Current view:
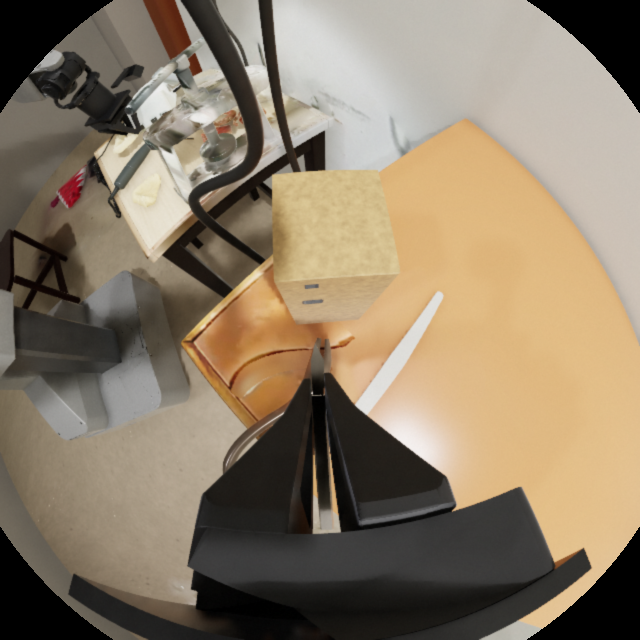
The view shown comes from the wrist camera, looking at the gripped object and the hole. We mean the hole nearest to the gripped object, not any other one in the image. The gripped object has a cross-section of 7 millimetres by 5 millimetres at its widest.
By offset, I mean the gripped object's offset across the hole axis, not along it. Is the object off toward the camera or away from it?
away

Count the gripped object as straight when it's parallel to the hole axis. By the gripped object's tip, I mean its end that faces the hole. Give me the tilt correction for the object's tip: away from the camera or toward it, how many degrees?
Away from the camera, 2°

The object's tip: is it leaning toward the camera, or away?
toward

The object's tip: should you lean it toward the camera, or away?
away
